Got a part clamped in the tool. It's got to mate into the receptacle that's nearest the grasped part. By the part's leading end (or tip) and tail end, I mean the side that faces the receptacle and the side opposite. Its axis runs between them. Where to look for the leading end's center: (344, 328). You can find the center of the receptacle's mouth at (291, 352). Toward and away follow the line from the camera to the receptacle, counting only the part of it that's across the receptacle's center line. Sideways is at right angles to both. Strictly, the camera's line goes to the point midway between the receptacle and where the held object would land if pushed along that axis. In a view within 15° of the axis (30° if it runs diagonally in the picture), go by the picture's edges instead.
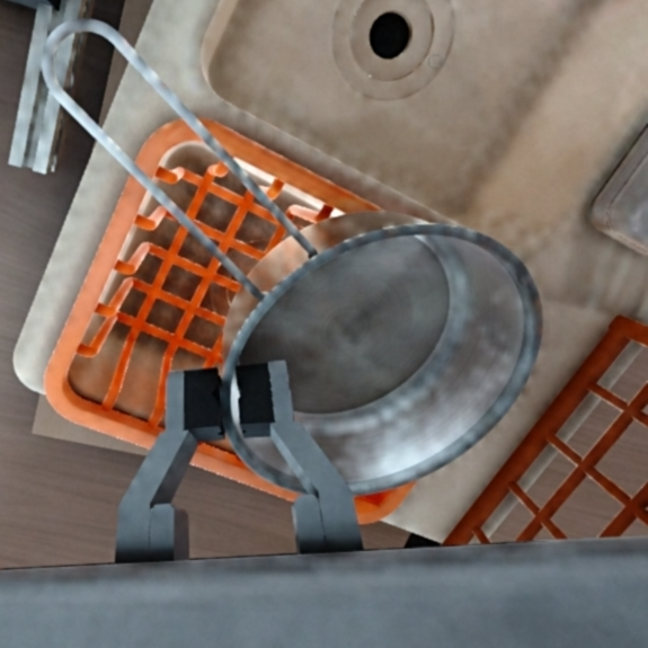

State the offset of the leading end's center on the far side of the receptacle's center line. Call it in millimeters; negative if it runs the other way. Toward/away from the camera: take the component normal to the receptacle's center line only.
-3.0
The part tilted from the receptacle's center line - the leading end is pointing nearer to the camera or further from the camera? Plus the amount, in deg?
nearer, 10 degrees
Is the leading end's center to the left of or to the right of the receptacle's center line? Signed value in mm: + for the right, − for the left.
+21.2
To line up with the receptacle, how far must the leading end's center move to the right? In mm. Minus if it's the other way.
-21.2
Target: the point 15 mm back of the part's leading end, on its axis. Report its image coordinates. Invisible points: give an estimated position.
(363, 353)
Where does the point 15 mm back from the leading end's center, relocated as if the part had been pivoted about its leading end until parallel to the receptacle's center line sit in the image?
(360, 348)
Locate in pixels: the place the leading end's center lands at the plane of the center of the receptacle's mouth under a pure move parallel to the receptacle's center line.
(336, 318)
